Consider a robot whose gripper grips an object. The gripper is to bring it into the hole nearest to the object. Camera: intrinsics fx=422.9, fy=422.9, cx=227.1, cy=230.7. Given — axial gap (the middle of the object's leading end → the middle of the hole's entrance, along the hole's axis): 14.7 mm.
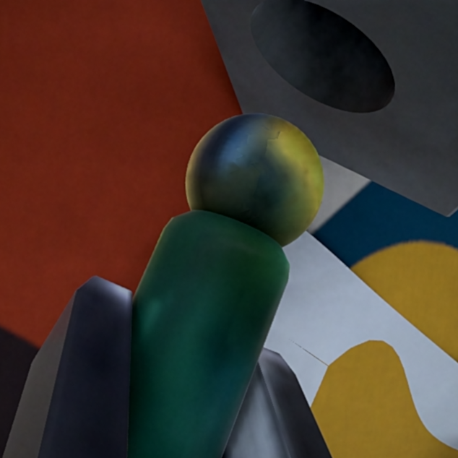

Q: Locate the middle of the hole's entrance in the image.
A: (319, 62)
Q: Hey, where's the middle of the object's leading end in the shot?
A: (278, 124)
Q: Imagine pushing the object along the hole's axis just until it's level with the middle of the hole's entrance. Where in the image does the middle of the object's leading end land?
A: (317, 62)
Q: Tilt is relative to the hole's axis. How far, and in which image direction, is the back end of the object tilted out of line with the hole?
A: 9° to the right
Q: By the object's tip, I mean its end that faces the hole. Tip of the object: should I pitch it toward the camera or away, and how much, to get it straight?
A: Toward, 6°
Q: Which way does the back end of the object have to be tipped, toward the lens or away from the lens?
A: Away from the lens
